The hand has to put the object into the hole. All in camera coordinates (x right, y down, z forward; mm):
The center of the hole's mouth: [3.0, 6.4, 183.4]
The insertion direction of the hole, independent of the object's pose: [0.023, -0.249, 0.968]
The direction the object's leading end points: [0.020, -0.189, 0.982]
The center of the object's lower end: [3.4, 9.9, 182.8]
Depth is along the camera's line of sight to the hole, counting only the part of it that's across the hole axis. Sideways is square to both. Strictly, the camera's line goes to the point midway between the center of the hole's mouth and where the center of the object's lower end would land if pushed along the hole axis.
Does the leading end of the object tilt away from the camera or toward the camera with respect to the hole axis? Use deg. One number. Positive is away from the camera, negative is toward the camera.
3.6
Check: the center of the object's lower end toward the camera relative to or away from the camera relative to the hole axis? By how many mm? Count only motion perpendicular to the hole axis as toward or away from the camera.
away, 3.2 mm
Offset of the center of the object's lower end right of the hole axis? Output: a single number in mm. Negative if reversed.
0.5
